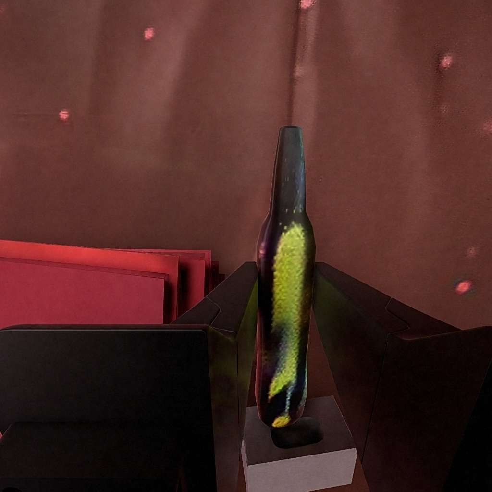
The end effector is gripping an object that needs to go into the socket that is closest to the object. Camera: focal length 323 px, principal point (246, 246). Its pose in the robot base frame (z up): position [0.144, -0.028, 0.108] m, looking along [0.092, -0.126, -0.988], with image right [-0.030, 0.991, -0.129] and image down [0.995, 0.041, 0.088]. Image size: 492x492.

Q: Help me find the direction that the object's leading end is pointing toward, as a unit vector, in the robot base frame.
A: [0.96, 0.00, -0.27]

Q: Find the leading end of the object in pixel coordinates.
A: (279, 422)

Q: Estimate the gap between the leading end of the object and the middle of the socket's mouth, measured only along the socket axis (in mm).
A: 4

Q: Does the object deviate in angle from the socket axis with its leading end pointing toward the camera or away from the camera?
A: Toward

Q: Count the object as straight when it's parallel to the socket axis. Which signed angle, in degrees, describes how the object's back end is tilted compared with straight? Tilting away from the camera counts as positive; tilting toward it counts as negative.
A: +3.8°

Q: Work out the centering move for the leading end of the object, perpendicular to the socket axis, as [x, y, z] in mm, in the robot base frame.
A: [0.2, 7.0, 0.4]

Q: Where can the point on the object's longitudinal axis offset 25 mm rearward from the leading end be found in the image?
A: (281, 373)

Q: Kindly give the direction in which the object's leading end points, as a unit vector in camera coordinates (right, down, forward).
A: [0.01, 0.93, 0.36]

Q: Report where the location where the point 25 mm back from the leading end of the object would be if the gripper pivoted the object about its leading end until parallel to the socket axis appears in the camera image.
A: (281, 376)

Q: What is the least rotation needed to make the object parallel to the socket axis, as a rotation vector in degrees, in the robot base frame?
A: [0, 4, 0]

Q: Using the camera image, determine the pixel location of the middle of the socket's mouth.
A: (296, 432)

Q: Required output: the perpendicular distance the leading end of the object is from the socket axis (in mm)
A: 7
